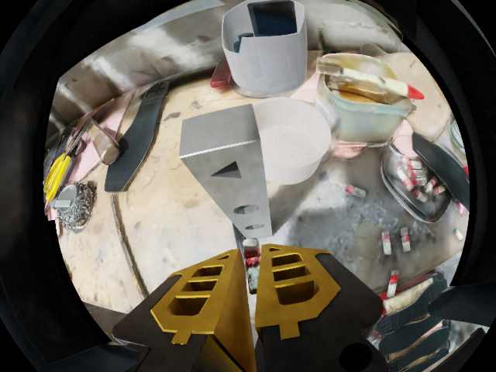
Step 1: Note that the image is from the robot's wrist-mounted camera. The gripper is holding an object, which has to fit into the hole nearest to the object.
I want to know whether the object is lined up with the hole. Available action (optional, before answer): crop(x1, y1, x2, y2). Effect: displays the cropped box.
crop(140, 170, 280, 310)
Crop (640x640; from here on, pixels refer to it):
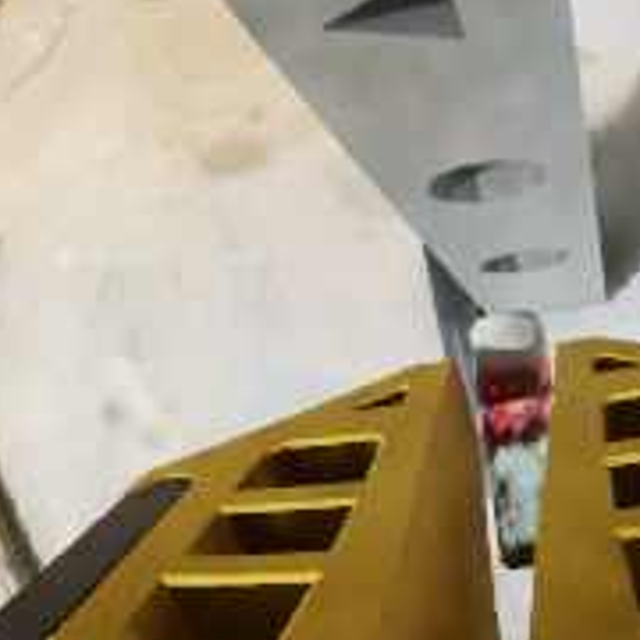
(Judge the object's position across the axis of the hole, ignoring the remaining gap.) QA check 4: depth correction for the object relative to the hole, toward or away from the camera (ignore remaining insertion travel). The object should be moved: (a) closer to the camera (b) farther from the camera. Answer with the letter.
a
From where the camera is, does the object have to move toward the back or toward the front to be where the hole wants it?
front
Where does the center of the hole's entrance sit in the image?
(487, 183)
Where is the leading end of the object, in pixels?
(506, 319)
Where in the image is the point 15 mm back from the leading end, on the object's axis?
(524, 447)
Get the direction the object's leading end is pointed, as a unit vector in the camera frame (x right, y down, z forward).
[-0.12, -0.85, 0.52]
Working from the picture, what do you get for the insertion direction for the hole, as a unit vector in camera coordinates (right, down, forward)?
[-0.13, -0.89, 0.44]
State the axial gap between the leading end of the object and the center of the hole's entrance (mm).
15.5 mm
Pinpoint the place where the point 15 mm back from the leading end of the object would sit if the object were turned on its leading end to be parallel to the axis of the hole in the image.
(525, 448)
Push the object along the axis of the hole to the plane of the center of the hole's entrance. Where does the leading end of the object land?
(488, 193)
